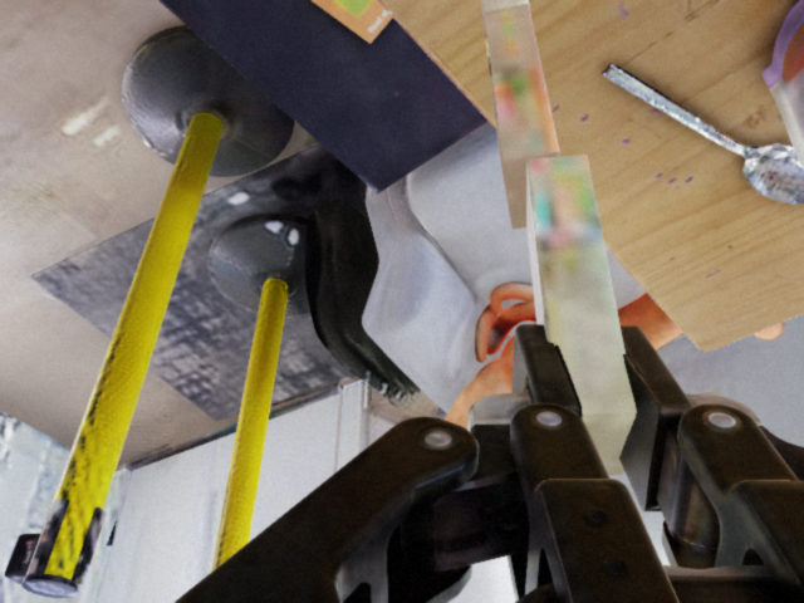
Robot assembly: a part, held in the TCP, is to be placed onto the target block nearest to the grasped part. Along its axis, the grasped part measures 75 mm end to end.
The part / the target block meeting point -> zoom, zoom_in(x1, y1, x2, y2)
zoom_in(340, 140, 760, 560)
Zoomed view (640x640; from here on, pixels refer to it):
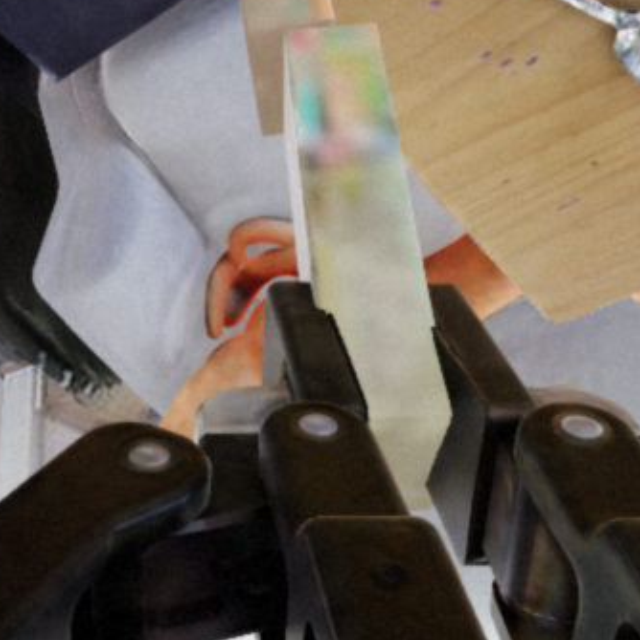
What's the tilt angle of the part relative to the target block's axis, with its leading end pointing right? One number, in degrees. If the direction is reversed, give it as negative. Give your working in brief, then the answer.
Leading end at (327, 81)
50 mm back along its center line: (363, 313)
If it were straight, that would be at (369, 310)
The difference has a component of 6.5 px left
At about 7.13 px/mm, that's 6.5 / 7.13 = 0.9 mm
Its tail end leans asin(0.9 / 50) = 1° that way, so its leading end points right
=> +1
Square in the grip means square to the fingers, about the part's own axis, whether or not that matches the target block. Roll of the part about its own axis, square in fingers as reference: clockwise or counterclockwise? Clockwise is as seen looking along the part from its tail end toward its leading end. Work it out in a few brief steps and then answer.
Across its leading end, its midline runs from (283, 85) to (372, 78)
Square in the fingers, that would run from (284, 81) to (371, 82)
So it's rolled about 7° counterclockwise
=> counterclockwise
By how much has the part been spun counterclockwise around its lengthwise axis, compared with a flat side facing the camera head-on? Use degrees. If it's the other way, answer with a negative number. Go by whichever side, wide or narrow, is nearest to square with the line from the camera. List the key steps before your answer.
Across its leading end, its midline runs from (283, 85) to (372, 78)
Square to the camera, that would run from (284, 89) to (372, 74)
So it's rolled about 8° clockwise
=> -8
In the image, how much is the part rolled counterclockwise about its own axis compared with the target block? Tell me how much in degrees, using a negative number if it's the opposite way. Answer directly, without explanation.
-6
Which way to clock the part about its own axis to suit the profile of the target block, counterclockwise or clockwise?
counterclockwise
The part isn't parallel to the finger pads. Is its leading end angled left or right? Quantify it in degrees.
right, 1°
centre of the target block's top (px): (296, 81)
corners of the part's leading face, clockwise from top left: (283, 28), (376, 21), (368, 130), (283, 136)
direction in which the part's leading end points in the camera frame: [0.03, -0.76, 0.65]
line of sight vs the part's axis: 42°
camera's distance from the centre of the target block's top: 20.8 cm
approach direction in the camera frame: [0.01, -0.75, 0.66]
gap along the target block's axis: 2.1 mm
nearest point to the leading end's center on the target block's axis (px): (297, 89)
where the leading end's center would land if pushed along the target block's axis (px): (326, 73)
